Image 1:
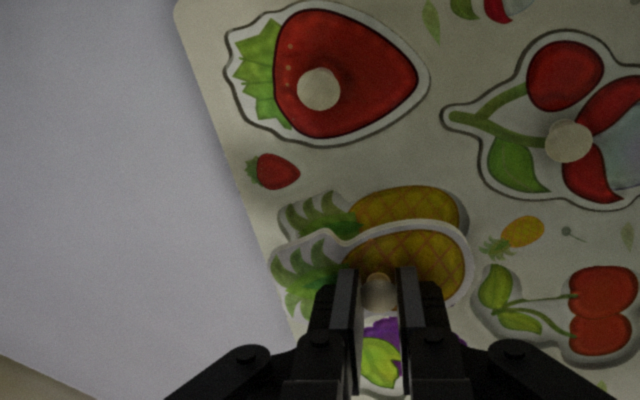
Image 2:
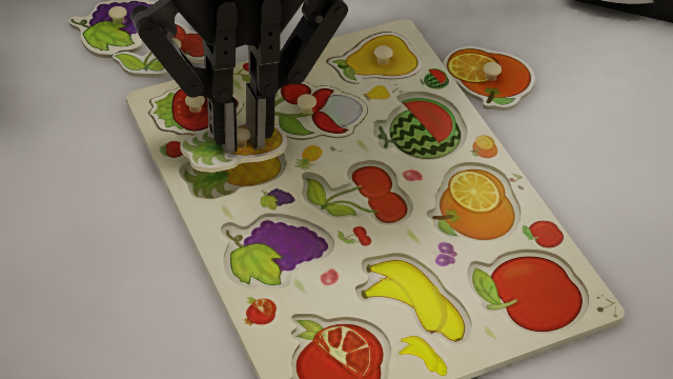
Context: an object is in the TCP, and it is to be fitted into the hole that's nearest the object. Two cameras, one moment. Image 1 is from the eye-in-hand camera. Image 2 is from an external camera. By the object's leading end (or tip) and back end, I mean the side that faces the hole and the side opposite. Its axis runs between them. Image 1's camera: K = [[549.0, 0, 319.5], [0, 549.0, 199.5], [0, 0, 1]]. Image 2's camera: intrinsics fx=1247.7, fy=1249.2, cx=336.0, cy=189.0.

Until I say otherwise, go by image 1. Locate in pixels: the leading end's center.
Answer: (370, 269)
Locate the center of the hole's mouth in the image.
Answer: (372, 232)
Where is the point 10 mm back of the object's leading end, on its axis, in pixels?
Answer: (370, 287)
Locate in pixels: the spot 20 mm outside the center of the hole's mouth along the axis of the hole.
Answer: (368, 269)
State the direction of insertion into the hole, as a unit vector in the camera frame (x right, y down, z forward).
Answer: [0.15, -0.57, 0.80]
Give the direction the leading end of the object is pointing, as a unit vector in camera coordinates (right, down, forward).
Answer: [0.09, -0.46, 0.88]
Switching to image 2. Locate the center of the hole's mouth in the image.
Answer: (235, 169)
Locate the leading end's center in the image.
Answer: (235, 147)
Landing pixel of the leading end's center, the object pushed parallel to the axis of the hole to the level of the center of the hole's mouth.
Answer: (236, 169)
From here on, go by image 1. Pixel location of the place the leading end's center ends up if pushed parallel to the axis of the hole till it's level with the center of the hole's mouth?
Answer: (375, 232)
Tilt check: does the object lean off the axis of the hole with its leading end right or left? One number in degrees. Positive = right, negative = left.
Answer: -4
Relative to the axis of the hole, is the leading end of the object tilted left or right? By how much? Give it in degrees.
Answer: left, 4°
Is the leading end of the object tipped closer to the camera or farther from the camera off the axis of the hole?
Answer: farther
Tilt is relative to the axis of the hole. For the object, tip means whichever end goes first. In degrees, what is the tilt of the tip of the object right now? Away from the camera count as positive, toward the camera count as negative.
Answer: +8°
